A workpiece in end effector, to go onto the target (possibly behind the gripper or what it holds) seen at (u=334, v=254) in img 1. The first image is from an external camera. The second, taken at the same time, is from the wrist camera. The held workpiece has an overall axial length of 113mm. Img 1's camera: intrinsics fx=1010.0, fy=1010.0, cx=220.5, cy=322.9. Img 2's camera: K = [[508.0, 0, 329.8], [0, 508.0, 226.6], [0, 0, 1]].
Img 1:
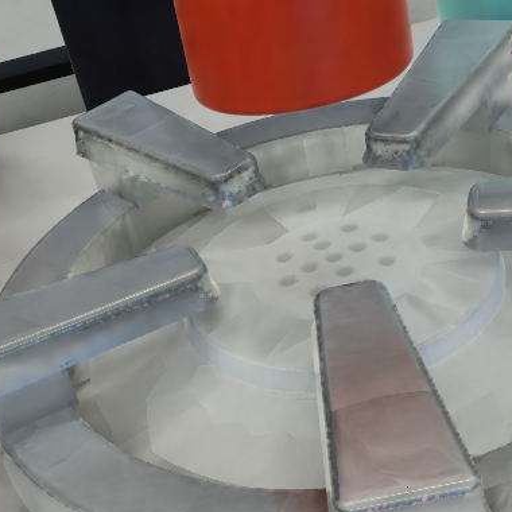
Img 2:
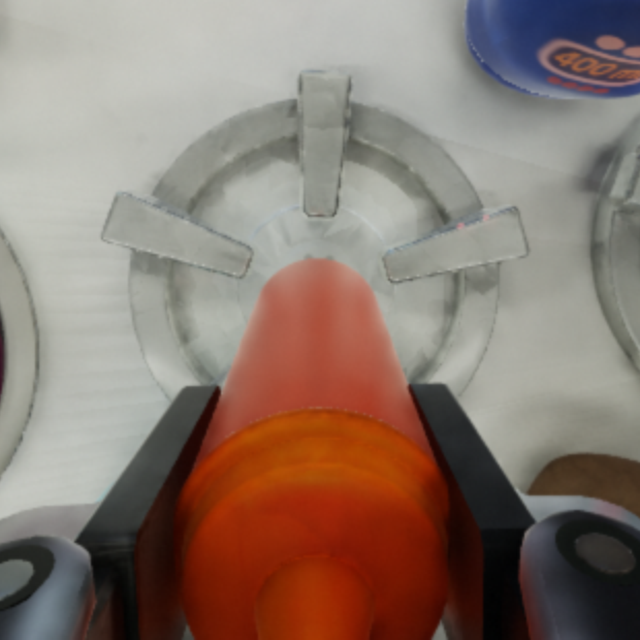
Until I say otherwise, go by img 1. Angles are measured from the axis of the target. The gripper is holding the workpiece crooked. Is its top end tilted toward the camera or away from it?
away

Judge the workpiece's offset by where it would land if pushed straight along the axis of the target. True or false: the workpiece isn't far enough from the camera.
False

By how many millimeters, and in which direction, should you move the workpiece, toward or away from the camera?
5.0 mm toward the camera

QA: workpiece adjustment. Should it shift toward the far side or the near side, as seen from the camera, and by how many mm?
Near side, 5.0 mm
